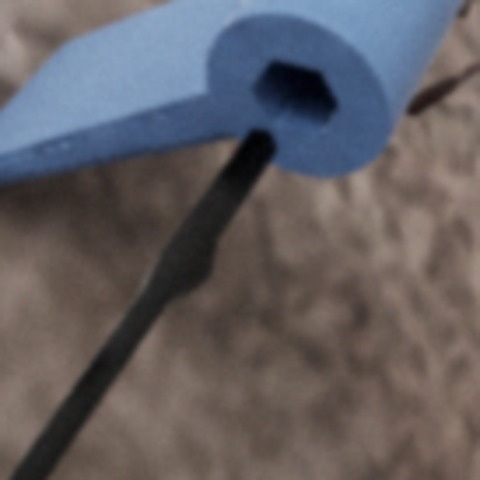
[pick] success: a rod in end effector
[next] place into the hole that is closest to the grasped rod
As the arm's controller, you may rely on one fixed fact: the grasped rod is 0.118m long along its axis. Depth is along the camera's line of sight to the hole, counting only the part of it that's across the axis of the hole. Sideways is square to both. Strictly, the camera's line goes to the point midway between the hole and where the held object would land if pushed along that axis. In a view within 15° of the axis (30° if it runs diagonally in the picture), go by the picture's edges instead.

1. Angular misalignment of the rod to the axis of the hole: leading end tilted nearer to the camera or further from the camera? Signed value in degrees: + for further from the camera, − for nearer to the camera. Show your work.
If it were straight, the rod would be seen about 46° from end-on
It's seen about 42° from end-on
Its tail end leans 46 - 42 = 4° nearer to the camera, so its leading end points further from the camera
=> +4

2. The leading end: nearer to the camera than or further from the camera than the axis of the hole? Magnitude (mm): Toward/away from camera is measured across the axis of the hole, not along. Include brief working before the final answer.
Leading end at (266, 138), hole at (295, 99)
Gap along the axis ≈ 2.5 mm
Pushed straight in, it lands at (276, 123)
Its miss has a component of 31.3 px further from the camera
Scale that way ≈ 7.03 px/mm
Offset = 31.3 / 7.03 = 4.5 mm
=> 4.5 mm further

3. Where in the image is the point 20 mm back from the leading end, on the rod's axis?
(179, 261)

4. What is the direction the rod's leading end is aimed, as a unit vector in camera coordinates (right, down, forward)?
[0.42, -0.63, 0.65]
